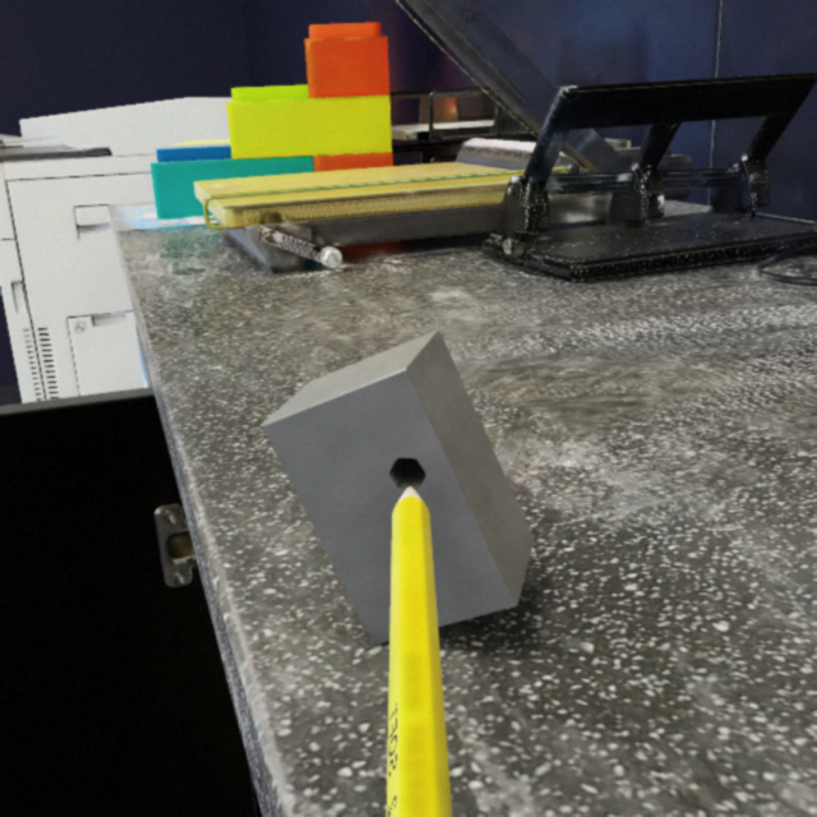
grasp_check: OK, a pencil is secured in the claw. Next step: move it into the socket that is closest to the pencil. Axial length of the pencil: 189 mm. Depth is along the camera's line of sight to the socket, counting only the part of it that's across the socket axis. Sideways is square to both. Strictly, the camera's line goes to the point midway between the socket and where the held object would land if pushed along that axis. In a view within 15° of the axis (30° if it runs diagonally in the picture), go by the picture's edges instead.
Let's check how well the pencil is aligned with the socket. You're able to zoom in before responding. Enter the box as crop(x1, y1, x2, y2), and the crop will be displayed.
crop(320, 420, 470, 570)
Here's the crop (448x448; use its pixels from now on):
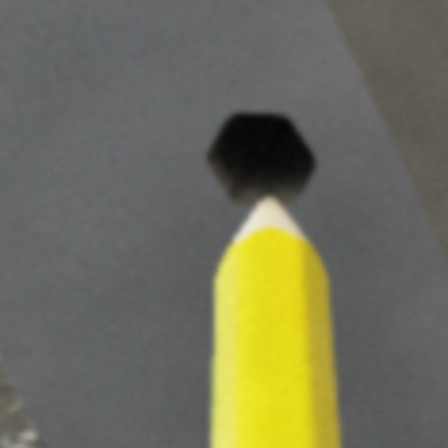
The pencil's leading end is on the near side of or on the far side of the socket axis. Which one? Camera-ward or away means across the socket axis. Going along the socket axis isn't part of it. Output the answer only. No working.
Near side
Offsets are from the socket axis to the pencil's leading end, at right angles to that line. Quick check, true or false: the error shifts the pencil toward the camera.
True
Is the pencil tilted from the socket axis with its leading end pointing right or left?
Left
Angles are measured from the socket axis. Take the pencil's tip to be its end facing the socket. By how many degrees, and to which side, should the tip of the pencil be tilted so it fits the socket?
12° to the right
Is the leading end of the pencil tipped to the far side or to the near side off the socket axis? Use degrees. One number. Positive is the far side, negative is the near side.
9
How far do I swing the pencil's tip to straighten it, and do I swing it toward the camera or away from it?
9°, toward the camera
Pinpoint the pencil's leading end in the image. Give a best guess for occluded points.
(269, 194)
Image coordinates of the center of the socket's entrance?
(261, 160)
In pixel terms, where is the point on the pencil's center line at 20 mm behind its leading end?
(272, 315)
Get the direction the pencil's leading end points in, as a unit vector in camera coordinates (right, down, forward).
[-0.01, -0.31, 0.95]
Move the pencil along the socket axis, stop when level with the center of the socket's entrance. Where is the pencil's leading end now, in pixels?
(304, 134)
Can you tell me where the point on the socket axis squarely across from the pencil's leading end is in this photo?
(223, 221)
